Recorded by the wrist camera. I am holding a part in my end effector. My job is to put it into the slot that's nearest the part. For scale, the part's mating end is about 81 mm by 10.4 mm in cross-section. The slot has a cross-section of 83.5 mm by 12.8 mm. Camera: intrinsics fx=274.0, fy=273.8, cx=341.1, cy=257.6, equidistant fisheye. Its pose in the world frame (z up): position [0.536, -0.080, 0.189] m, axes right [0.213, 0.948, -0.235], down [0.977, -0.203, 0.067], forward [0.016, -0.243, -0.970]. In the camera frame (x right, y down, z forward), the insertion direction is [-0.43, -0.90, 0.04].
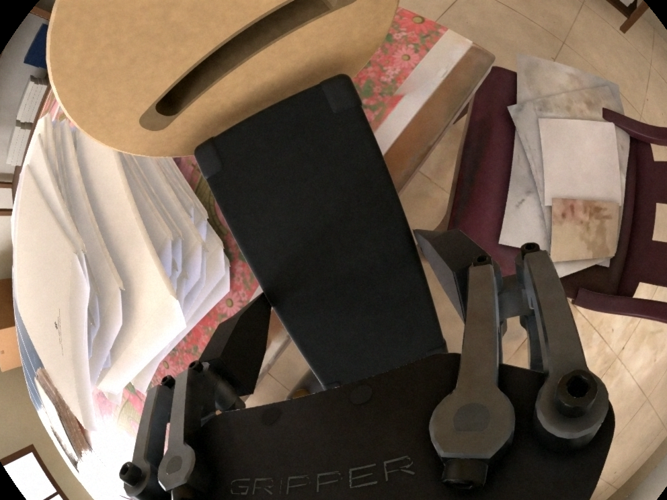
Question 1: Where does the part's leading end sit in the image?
[264, 107]
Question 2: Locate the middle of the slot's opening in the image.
[238, 49]
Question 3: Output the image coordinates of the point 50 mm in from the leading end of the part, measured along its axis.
[308, 204]
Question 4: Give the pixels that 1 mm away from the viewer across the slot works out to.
1.8
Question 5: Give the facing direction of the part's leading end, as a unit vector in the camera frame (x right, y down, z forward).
[-0.39, -0.87, -0.31]
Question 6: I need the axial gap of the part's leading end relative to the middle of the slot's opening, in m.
0.0094 m
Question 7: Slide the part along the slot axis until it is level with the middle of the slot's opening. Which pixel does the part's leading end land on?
[257, 94]
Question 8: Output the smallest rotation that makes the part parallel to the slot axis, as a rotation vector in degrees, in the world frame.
[5, -19, 6]
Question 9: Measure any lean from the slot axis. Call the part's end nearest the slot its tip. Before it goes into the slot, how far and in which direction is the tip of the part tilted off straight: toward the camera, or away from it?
21° toward the camera
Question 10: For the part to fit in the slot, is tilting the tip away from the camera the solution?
Yes
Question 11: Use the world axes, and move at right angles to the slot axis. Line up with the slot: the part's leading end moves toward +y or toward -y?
+y
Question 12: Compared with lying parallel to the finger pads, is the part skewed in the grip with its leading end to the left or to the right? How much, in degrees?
Right, 1°
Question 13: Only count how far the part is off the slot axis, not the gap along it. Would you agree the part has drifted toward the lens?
No
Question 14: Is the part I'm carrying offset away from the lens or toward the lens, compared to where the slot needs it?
It's offset away from the lens.
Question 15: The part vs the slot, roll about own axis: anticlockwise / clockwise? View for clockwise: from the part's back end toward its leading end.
Clockwise
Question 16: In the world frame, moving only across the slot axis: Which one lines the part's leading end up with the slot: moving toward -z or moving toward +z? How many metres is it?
+z, 0.0300 m
